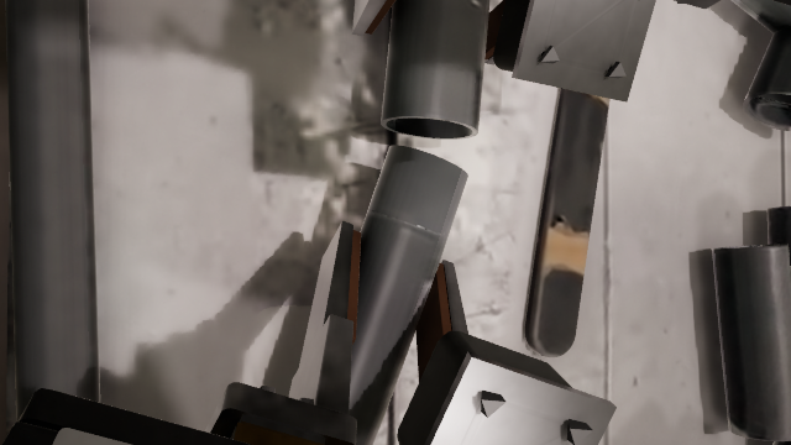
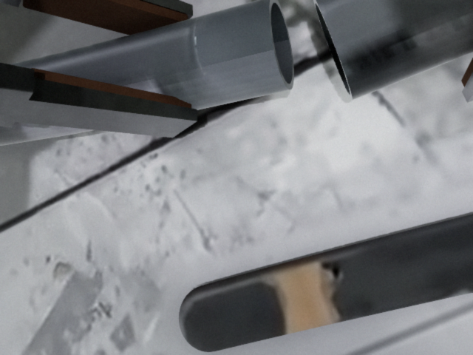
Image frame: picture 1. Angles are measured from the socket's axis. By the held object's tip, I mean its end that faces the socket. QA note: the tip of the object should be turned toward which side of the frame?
Left

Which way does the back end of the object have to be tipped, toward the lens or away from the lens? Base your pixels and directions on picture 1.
Away from the lens

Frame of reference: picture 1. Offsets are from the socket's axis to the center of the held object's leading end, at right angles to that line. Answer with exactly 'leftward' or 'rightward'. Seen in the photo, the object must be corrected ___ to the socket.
leftward

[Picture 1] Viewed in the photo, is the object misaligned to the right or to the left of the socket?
Right

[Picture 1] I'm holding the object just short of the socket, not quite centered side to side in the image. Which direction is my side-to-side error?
Rightward.

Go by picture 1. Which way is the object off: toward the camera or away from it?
Toward the camera, 10.8 mm.

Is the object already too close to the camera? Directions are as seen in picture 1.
Yes

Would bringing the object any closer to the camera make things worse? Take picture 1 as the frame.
Yes
